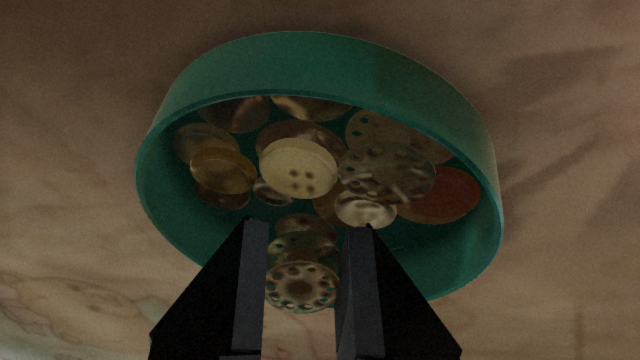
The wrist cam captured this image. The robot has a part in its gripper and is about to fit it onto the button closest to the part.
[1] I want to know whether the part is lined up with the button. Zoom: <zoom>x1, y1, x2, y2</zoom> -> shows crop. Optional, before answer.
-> <zoom>250, 160, 390, 300</zoom>
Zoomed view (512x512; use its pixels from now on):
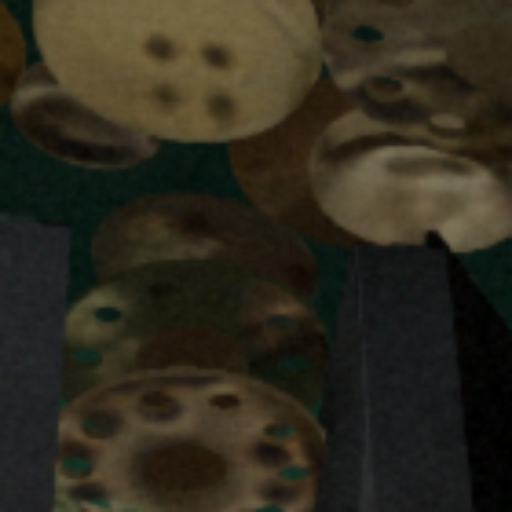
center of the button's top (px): [202, 280]
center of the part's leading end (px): [191, 355]
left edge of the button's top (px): [87, 256]
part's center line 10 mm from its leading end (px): [190, 458]
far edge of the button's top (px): [190, 340]
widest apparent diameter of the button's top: 230 px
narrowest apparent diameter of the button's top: 125 px
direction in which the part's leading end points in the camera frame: [-0.02, -0.64, 0.77]
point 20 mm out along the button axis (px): [154, 511]
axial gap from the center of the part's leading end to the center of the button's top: 7.9 mm
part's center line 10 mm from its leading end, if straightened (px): [166, 473]
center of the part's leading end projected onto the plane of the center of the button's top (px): [209, 267]
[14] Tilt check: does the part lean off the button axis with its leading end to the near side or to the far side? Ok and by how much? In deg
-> far side, 13°
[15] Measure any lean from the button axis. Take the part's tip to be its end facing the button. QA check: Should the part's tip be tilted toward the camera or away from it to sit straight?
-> The tip should be tilted 13° toward the camera.
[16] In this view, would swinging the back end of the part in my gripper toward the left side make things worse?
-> No
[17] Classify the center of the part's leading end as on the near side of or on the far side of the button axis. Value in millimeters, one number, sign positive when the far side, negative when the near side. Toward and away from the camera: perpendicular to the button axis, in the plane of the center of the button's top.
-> -1.9
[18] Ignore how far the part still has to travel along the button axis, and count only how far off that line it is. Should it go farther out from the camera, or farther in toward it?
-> Farther out from the camera, 1.9 mm.
